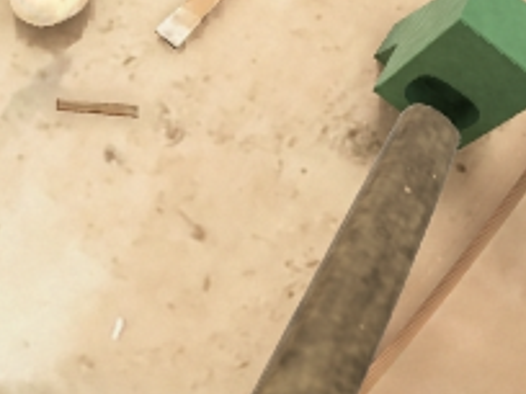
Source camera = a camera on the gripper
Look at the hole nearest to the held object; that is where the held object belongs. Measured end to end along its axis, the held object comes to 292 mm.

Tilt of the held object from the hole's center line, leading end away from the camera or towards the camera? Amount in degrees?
9 degrees away
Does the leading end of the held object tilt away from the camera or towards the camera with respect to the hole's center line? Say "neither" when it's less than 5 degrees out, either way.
away
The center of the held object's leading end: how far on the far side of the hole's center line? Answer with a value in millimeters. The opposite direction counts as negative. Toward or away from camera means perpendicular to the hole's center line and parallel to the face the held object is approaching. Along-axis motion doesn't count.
0
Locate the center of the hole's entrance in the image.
(441, 104)
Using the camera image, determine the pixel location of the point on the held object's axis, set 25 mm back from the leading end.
(412, 167)
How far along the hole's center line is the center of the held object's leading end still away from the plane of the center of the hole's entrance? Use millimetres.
10 mm
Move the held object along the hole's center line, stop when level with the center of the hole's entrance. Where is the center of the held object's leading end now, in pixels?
(440, 104)
